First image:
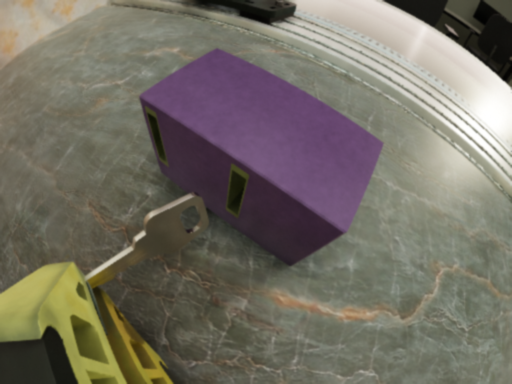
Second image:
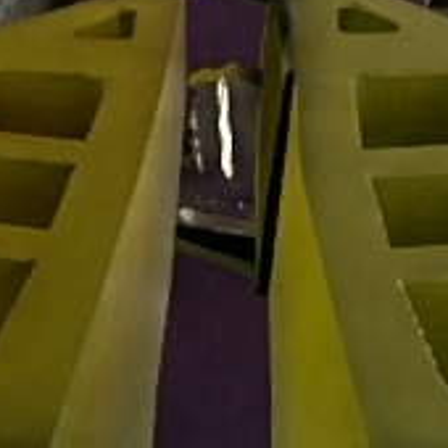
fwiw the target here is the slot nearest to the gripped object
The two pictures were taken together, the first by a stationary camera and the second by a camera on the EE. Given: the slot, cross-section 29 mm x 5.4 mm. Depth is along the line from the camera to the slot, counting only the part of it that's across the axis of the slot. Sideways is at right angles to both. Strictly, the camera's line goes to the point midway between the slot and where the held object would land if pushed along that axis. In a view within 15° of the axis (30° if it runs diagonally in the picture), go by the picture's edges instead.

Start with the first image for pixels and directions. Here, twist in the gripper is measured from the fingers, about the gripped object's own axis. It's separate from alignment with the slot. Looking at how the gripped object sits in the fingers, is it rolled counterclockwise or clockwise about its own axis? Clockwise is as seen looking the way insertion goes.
clockwise
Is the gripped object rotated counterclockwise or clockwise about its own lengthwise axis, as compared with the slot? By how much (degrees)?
counterclockwise, 11 degrees
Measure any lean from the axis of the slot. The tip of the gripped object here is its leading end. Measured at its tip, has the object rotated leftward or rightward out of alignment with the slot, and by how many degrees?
Rightward, 17°
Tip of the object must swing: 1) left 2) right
1
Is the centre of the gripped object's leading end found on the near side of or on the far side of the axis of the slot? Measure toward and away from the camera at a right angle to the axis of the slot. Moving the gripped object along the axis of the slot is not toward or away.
near side
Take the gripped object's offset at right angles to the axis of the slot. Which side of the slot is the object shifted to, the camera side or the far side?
The camera side, 5 mm.
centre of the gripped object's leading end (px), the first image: (205, 209)
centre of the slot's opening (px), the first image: (235, 195)
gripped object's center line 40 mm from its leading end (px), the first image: (100, 276)
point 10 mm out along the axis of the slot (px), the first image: (217, 216)
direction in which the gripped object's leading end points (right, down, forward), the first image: [0.78, -0.50, 0.38]
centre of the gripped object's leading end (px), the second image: (234, 228)
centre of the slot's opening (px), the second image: (198, 234)
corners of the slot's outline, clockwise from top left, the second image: (113, 184), (298, 250), (286, 283), (100, 217)
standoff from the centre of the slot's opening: 12 mm
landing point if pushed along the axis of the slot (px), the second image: (243, 228)
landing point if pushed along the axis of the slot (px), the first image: (229, 182)
